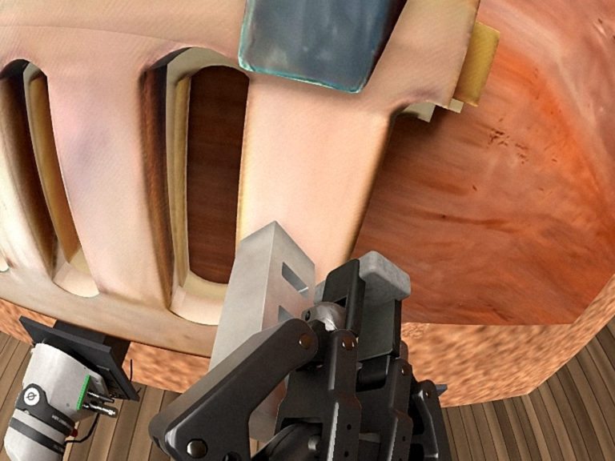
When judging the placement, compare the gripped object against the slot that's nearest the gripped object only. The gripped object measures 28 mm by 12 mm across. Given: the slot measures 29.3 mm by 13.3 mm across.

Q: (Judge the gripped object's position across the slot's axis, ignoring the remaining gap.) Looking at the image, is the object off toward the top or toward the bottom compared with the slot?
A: It's off toward the top of the image.

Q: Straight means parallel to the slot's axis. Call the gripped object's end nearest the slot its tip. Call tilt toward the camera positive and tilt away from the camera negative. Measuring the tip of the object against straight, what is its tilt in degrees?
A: -20°
